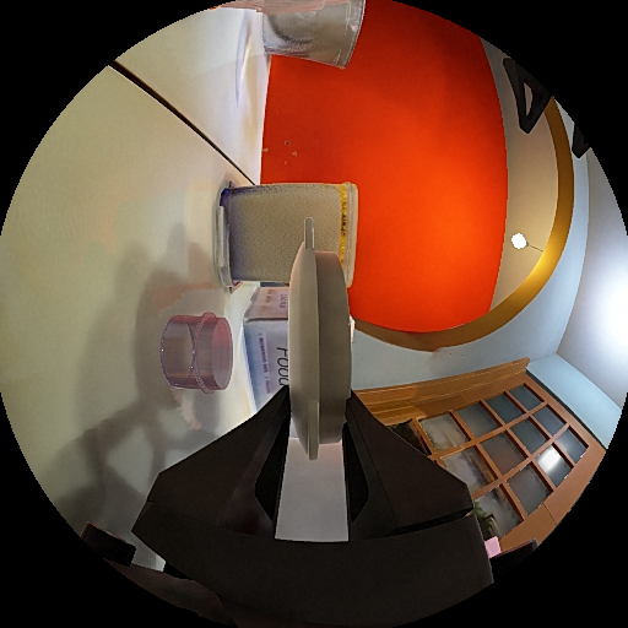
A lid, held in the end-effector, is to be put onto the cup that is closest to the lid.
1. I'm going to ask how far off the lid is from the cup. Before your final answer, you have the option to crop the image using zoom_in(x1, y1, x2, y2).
zoom_in(130, 240, 380, 490)
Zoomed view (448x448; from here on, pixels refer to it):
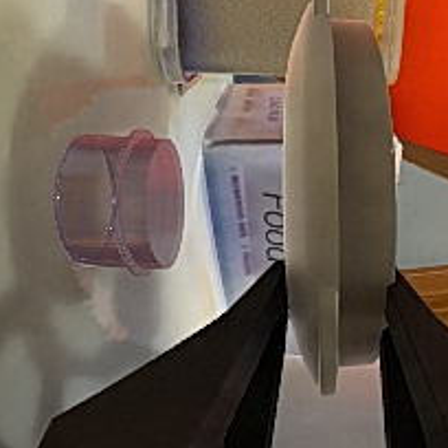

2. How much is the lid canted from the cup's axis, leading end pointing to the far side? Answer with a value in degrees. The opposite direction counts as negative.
3

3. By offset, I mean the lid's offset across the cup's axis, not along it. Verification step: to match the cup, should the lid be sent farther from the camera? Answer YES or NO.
NO
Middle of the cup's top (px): (168, 203)
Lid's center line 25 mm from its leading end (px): (359, 192)
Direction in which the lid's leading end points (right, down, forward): [-1.00, 0.01, -0.05]
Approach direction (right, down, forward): [-0.99, 0.00, -0.10]
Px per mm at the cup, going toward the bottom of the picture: 3.2
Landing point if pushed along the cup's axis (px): (189, 193)
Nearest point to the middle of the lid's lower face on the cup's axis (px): (293, 204)
